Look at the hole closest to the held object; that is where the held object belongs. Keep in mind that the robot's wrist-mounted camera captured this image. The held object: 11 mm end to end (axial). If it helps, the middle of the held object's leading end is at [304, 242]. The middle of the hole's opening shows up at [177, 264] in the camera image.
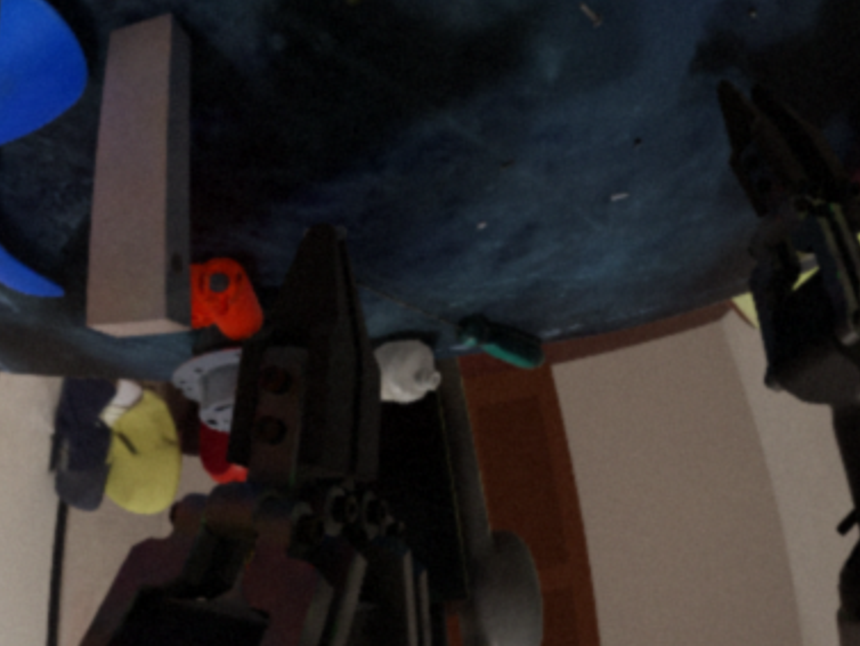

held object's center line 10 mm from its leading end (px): [343, 231]
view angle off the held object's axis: 77°
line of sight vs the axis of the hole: 65°
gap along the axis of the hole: 34 mm
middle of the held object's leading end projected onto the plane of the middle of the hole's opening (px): [179, 263]
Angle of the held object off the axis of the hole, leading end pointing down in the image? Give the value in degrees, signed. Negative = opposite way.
5
